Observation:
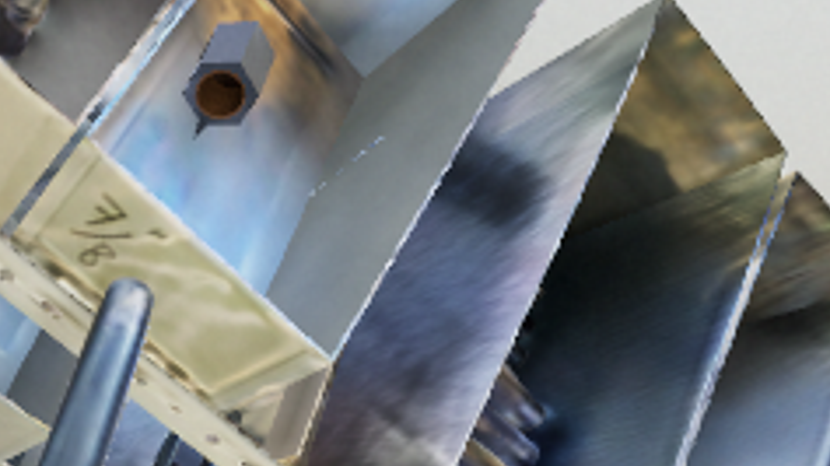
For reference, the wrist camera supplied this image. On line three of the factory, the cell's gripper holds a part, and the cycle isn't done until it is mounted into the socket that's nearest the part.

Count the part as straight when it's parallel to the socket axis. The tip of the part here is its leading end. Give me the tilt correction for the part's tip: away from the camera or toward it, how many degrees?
Toward the camera, 7.8°

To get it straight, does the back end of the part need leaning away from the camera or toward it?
Away from the camera

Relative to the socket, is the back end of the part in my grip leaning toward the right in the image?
Yes

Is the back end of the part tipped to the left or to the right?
right

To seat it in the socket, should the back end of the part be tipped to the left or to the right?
left

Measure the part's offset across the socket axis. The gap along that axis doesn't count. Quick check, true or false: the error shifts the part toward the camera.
True

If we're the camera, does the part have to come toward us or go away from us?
away from us

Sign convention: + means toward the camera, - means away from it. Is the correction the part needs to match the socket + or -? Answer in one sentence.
The correction is -.
